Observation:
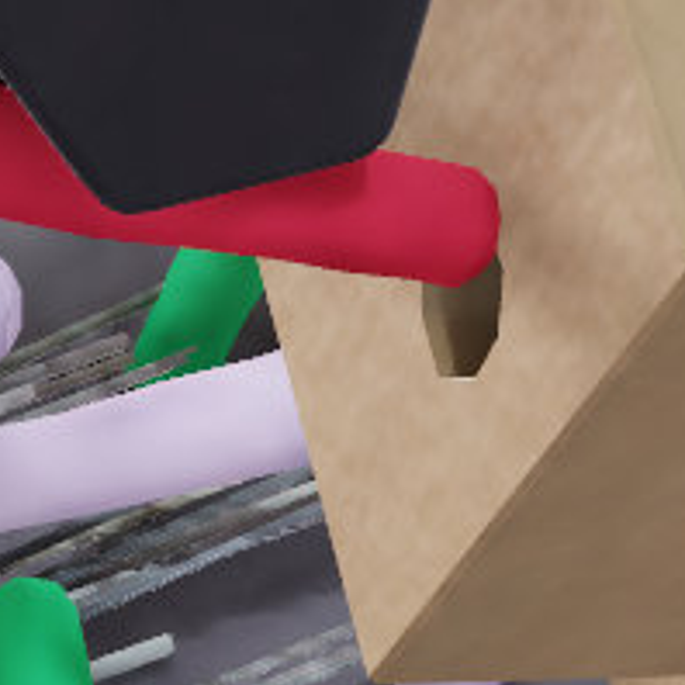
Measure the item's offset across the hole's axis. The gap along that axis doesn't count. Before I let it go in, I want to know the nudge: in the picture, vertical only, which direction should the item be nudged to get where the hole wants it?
Down
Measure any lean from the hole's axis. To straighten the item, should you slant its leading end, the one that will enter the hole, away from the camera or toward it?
away
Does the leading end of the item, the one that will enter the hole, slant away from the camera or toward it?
toward
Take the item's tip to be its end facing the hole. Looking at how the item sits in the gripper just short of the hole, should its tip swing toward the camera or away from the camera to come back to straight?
Its tip should swing 6° away from the camera.
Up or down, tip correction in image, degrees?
Up 9°
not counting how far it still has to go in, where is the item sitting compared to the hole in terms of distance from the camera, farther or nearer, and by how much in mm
nearer, 7.0 mm
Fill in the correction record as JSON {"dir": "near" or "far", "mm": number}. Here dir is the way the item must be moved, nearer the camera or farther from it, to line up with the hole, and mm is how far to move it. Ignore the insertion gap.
{"dir": "far", "mm": 7.0}
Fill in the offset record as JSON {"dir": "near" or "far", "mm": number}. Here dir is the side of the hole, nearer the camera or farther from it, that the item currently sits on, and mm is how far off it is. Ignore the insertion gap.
{"dir": "near", "mm": 7.0}
